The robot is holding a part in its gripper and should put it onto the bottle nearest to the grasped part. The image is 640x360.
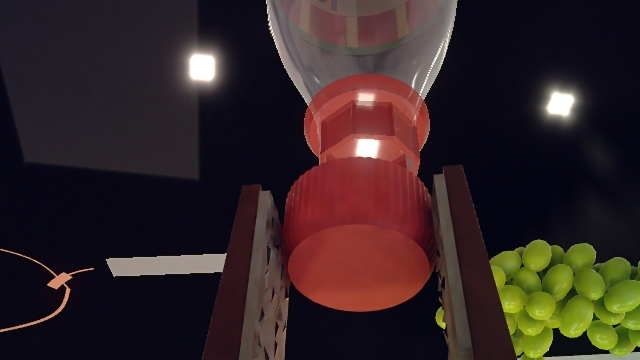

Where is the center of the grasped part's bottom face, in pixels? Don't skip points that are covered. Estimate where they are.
x=358, y=209
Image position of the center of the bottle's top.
x=368, y=172
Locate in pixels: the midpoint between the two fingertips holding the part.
x=356, y=219
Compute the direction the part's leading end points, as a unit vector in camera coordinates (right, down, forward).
[0.04, -0.70, 0.71]
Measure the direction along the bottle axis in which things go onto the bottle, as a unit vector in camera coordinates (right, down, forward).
[0.02, -0.70, 0.72]
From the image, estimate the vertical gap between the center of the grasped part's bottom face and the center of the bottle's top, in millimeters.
19.4 mm
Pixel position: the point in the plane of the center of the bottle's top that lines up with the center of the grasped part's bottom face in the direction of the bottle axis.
x=356, y=147
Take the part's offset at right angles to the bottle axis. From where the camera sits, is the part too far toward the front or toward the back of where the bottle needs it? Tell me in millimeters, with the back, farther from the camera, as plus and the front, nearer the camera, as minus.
-7.8 mm
